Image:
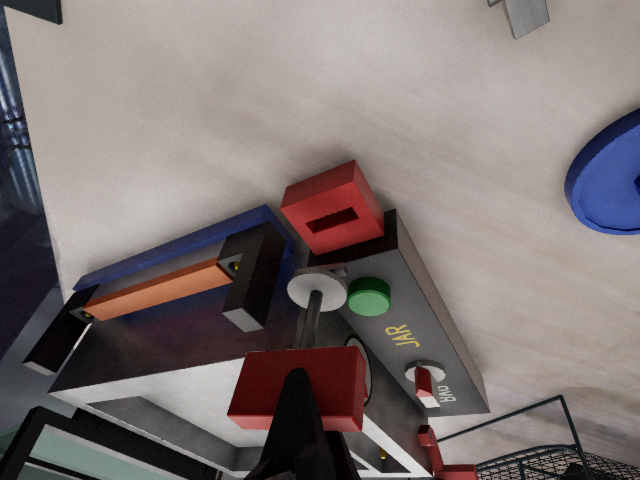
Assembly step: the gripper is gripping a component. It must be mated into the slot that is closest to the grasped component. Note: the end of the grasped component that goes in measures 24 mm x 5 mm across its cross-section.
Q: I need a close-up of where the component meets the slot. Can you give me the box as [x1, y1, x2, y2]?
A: [200, 130, 490, 420]
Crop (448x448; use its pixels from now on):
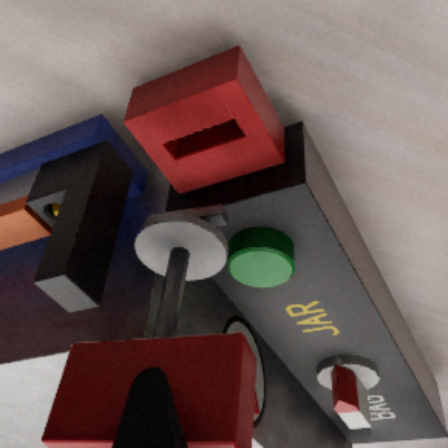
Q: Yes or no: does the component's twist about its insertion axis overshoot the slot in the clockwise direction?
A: Yes
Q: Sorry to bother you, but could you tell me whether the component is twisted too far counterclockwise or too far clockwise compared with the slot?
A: Clockwise
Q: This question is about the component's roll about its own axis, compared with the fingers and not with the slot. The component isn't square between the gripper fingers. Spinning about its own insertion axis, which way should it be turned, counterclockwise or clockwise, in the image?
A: counterclockwise
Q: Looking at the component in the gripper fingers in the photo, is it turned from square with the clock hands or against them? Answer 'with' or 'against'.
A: with
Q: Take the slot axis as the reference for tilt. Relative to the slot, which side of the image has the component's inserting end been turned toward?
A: Right
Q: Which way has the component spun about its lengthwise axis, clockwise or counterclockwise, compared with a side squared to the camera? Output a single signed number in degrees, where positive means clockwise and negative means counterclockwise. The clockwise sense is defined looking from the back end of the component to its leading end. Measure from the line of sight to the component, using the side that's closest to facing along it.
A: -27.4
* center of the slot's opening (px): (203, 140)
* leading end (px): (187, 212)
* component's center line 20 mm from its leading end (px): (177, 267)
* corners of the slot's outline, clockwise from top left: (163, 144), (234, 119), (244, 136), (174, 159)
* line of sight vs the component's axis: 48.5°
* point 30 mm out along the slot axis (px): (194, 207)
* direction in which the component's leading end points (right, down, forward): [0.15, -0.68, 0.72]
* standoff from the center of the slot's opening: 32.5 mm
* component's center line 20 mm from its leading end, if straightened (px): (179, 268)
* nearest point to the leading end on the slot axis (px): (193, 213)
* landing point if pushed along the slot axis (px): (198, 139)
